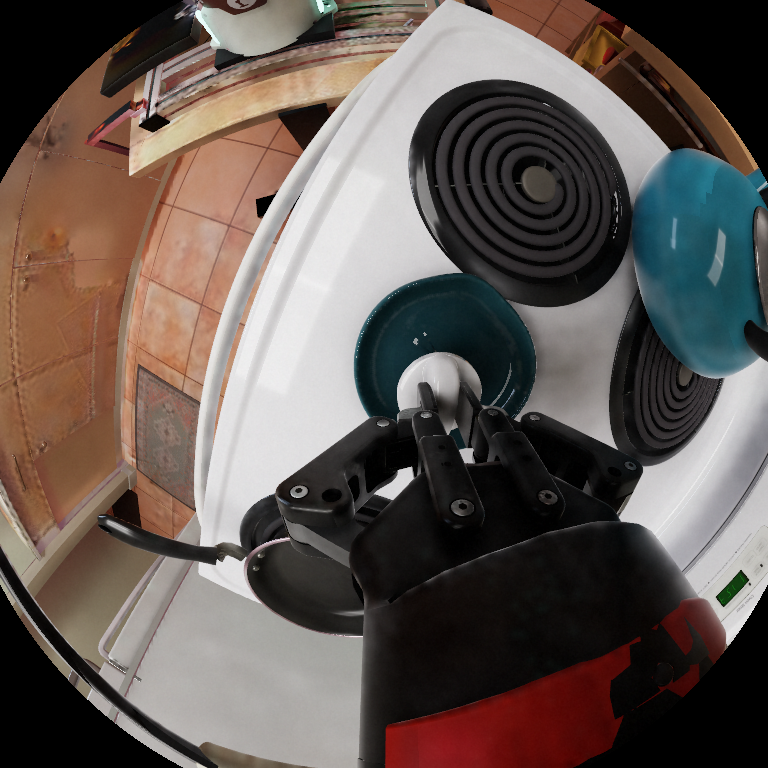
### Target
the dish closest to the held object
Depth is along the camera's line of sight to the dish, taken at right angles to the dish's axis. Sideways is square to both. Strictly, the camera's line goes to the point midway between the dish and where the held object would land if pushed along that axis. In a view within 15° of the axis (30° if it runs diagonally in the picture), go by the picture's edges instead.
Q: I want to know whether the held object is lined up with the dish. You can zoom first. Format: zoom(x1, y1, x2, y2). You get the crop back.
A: zoom(240, 180, 600, 540)
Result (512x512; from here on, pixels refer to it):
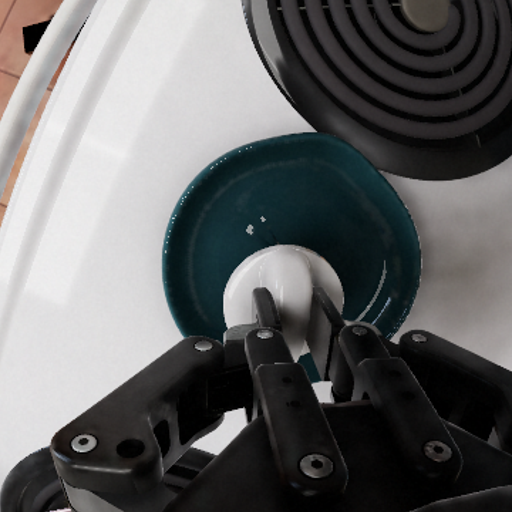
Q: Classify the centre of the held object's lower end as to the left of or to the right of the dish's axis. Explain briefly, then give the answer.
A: Leading end at (282, 302), dish at (299, 273)
Gap along the axis ≈ 21.2 mm
Pushed straight in, it lands at (276, 285)
Its miss has a component of 26.6 px to the left
Scale that way ≈ 2.13 px/mm
Offset = 26.6 / 2.13 = 12.5 mm
Answer: Left
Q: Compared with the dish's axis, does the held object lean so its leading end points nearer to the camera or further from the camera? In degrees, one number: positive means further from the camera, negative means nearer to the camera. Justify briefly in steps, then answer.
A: If it were straight, the held object would be seen about 23° from end-on
It's seen about 27° from end-on
Its rear end leans 27 - 23 = 4° further from the camera, so its leading end points nearer to the camera
Answer: -4
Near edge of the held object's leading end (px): (256, 252)
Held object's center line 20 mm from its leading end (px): (292, 324)
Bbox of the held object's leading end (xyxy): [223, 244, 339, 353]
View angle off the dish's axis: 21 degrees
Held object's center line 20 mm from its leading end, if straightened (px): (290, 321)
